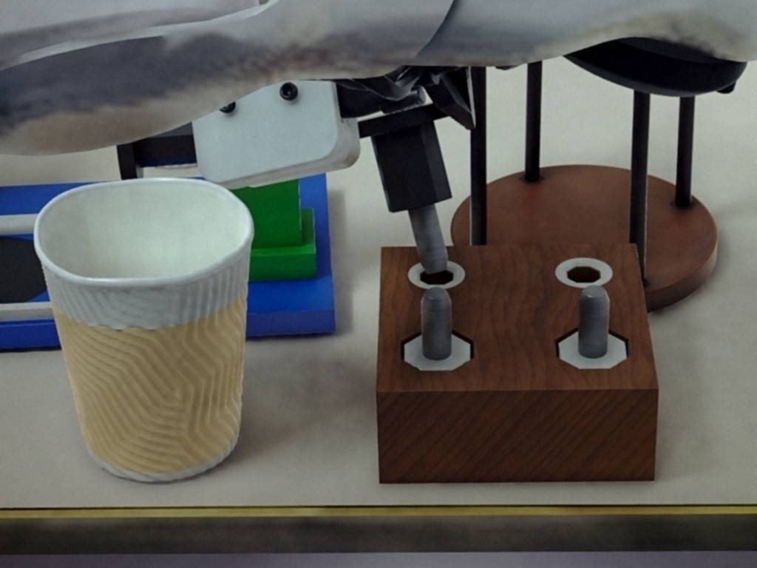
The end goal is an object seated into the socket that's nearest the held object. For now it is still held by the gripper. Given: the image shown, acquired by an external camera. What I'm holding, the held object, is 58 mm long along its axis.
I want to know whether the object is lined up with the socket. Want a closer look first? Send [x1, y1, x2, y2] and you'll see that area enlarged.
[360, 160, 520, 320]
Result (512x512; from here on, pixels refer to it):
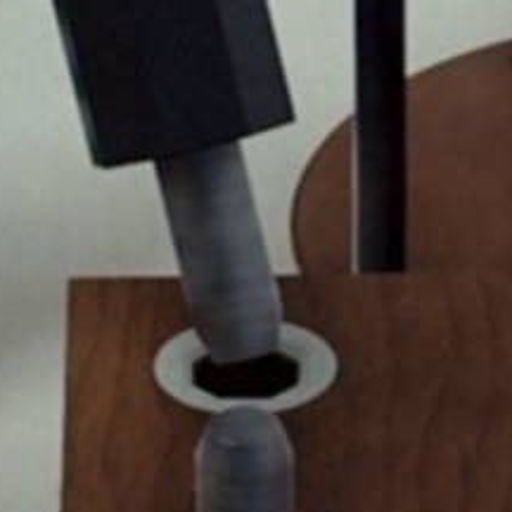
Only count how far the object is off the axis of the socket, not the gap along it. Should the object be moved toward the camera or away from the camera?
away from the camera
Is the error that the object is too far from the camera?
No
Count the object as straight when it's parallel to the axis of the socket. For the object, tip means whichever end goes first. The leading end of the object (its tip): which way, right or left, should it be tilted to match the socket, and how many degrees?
Left, 13°
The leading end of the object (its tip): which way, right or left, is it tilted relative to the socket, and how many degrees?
Right, 13°
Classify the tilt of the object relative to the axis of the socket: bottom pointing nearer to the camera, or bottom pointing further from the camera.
nearer
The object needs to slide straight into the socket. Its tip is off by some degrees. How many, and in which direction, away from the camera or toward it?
26 degrees, toward the camera.
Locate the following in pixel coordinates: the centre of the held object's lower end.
(246, 356)
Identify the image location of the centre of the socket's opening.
(245, 366)
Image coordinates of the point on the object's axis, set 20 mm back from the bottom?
(203, 180)
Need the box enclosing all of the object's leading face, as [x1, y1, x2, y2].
[210, 347, 283, 365]
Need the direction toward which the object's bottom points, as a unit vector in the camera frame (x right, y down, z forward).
[0.24, 0.97, 0.09]
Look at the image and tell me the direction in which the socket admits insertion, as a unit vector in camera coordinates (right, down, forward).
[0.03, 0.85, 0.53]
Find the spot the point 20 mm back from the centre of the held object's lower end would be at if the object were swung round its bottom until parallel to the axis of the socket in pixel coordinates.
(244, 199)
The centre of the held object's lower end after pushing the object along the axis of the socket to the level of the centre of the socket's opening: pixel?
(247, 375)
